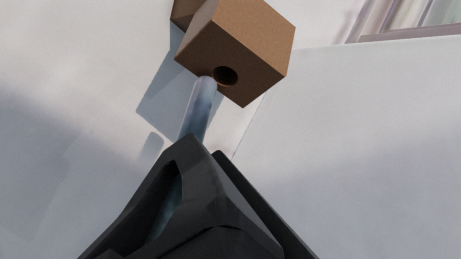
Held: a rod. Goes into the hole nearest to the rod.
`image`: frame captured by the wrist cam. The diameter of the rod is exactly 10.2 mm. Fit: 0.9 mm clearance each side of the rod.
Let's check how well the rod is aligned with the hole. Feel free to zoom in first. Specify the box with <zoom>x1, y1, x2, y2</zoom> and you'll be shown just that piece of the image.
<zoom>170, 40, 270, 140</zoom>
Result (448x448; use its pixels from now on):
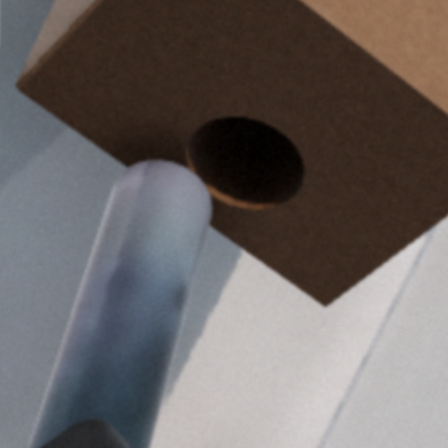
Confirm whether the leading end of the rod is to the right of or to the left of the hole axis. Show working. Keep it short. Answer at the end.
Leading end at (164,196), hole at (245,163)
Gap along the axis ≈ 2.4 mm
Pushed straight in, it lands at (169,180)
Its miss has a component of 65.5 px to the left
Scale that way ≈ 9.97 px/mm
Offset = 65.5 / 9.97 = 6.6 mm
So: Left
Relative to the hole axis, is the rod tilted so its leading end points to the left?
Yes
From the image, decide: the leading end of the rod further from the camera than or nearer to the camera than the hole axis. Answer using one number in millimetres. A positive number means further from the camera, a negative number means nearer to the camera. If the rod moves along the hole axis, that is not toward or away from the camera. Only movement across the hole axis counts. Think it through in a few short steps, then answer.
Leading end at (164,196), hole at (245,163)
Gap along the axis ≈ 2.4 mm
Pushed straight in, it lands at (169,180)
Its miss has a component of 40.8 px further from the camera
Scale that way ≈ 7.18 px/mm
Offset = 40.8 / 7.18 = 5.7 mm
So: 5.7
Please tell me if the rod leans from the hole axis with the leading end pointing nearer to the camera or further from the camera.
Further
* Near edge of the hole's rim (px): (260,121)
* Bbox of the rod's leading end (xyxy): [114, 155, 214, 235]
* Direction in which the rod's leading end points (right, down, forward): [0.14, -0.69, 0.71]
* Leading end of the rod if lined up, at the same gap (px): (239,179)
